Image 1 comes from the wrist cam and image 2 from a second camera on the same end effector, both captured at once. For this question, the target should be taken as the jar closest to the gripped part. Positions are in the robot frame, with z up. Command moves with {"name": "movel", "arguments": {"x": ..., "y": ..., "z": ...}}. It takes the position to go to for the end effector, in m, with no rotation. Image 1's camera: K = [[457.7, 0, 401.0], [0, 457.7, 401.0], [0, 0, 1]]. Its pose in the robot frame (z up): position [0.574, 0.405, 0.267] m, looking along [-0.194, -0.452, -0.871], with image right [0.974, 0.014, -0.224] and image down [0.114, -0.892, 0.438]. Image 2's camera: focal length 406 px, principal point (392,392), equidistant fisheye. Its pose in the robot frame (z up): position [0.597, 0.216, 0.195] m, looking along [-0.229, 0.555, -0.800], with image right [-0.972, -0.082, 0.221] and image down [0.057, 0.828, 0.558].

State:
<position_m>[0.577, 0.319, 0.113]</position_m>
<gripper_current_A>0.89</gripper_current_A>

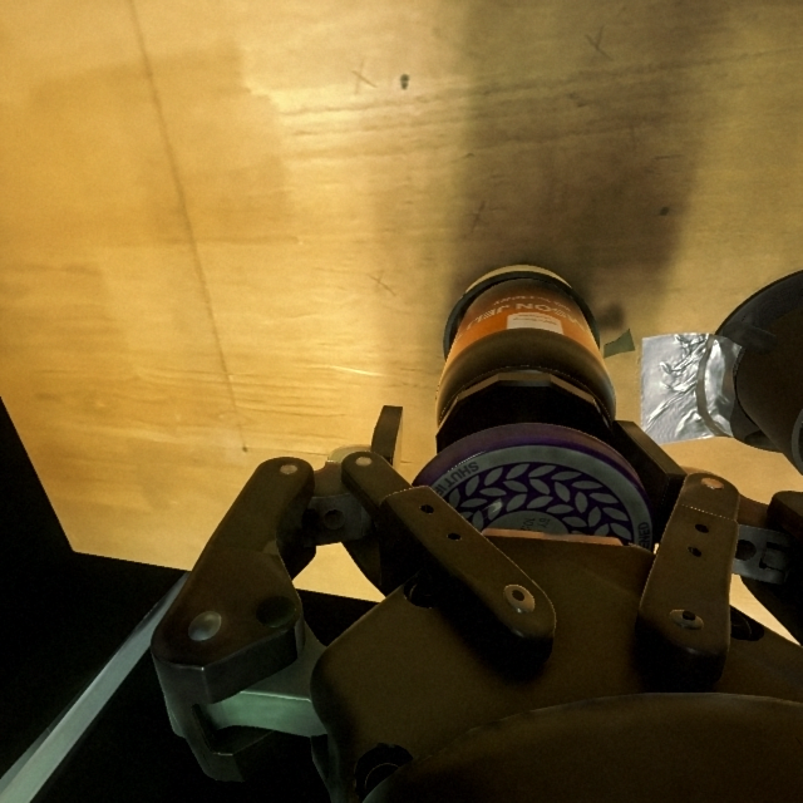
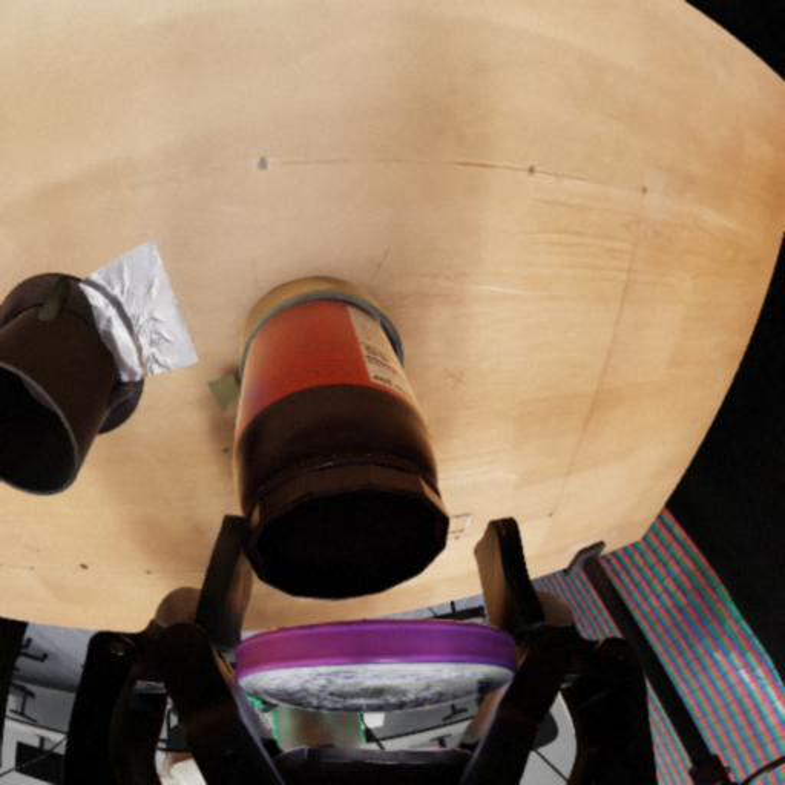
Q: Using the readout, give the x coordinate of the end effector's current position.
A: 0.577
